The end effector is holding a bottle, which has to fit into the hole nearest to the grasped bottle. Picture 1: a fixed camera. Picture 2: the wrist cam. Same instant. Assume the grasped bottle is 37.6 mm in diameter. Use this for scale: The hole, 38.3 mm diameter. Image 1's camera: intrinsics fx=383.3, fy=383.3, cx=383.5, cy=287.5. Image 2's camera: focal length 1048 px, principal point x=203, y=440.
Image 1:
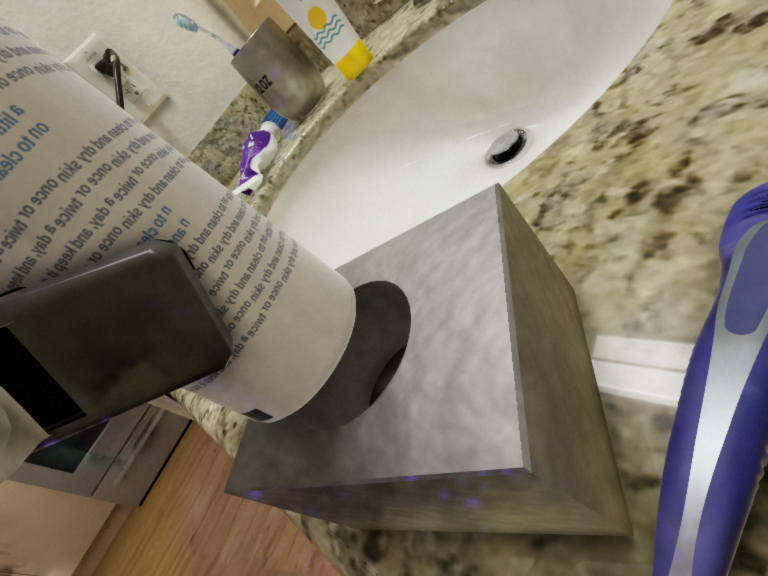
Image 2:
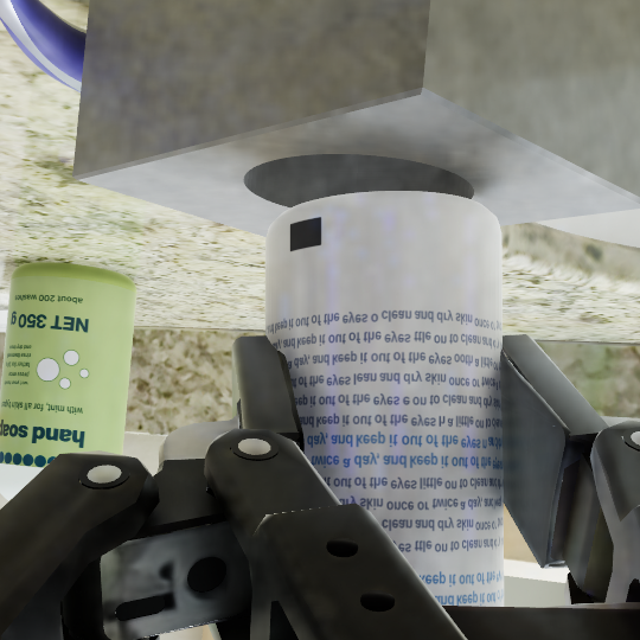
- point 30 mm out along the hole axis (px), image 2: x=340, y=366
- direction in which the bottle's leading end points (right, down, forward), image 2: [0.01, -1.00, 0.04]
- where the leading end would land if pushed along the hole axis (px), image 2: x=384, y=181
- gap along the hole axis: 5.7 mm
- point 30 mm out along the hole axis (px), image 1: x=238, y=279
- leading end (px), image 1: x=308, y=349
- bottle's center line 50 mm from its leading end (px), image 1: x=85, y=215
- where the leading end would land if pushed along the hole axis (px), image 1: x=325, y=360
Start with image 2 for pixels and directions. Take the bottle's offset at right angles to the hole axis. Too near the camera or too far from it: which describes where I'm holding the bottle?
Too near the camera.
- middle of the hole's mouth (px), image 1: x=346, y=348
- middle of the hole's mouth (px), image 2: x=356, y=189
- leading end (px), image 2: x=381, y=216
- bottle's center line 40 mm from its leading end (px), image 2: x=381, y=462
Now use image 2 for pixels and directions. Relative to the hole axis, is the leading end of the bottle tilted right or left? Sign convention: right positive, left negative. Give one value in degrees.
-5
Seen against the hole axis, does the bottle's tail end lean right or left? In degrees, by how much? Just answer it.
right, 5°
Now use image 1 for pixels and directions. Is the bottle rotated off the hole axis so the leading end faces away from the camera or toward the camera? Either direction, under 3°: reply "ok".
toward
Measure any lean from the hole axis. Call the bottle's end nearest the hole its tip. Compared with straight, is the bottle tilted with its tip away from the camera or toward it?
It's tilted with its tip toward the camera.
